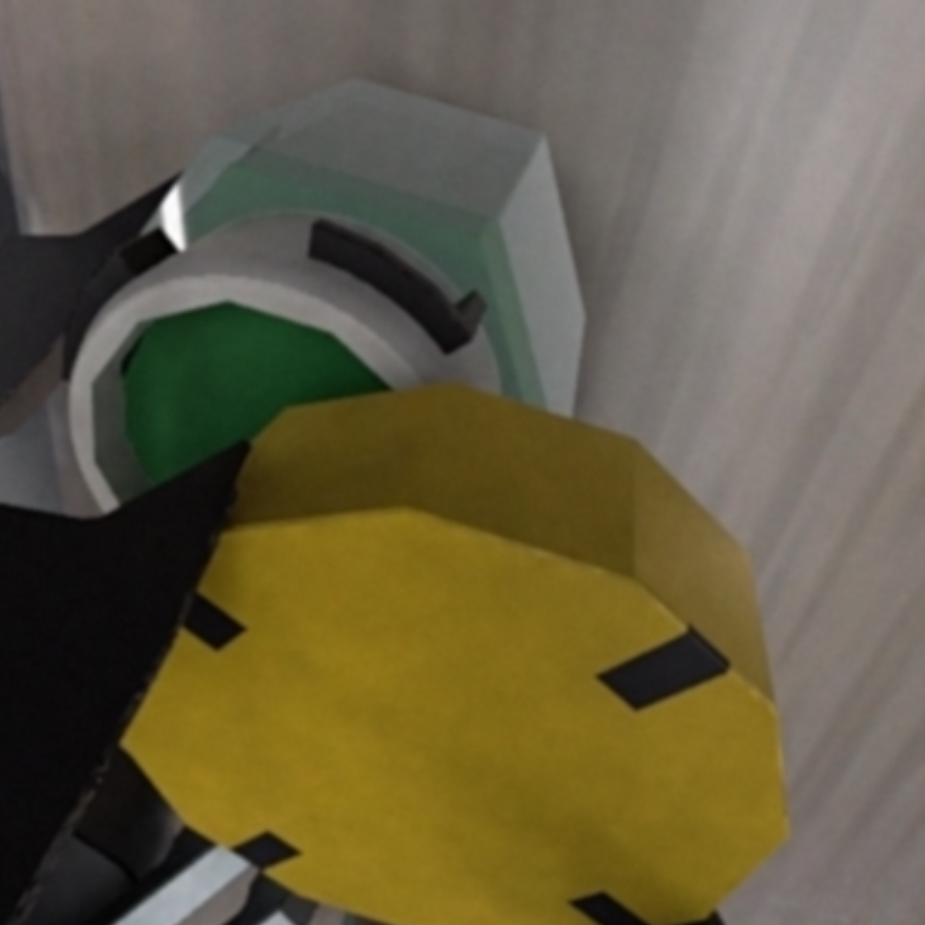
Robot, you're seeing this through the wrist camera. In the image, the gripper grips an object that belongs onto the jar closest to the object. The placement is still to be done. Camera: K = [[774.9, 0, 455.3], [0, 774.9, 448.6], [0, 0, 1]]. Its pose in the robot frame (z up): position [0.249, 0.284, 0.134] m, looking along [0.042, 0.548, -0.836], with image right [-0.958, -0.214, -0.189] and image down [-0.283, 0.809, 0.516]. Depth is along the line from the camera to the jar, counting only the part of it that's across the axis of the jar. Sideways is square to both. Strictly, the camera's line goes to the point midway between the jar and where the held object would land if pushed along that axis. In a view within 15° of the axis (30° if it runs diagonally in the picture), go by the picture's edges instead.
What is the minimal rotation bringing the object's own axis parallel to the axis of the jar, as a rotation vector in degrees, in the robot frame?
[3, 1, 0]
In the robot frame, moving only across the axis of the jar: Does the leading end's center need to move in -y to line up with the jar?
Yes
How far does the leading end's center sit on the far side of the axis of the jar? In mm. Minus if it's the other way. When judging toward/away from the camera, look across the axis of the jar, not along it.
6.3
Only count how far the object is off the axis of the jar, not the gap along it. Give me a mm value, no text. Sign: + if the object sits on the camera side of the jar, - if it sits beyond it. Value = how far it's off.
-6.3
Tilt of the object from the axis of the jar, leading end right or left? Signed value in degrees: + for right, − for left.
-1
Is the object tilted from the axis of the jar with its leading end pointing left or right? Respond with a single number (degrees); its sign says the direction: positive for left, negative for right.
1
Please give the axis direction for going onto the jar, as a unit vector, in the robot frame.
[0.00, 0.00, -1.00]
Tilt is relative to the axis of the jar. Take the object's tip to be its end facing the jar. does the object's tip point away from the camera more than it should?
no
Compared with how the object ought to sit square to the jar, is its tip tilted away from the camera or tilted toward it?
Toward it
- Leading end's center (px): [460, 631]
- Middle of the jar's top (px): [261, 477]
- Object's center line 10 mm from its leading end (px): [441, 706]
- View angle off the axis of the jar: 42°
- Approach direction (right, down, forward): [0.19, -0.52, 0.84]
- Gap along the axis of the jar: 2.4 mm
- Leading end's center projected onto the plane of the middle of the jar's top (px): [464, 615]
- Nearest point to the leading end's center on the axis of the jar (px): [251, 489]
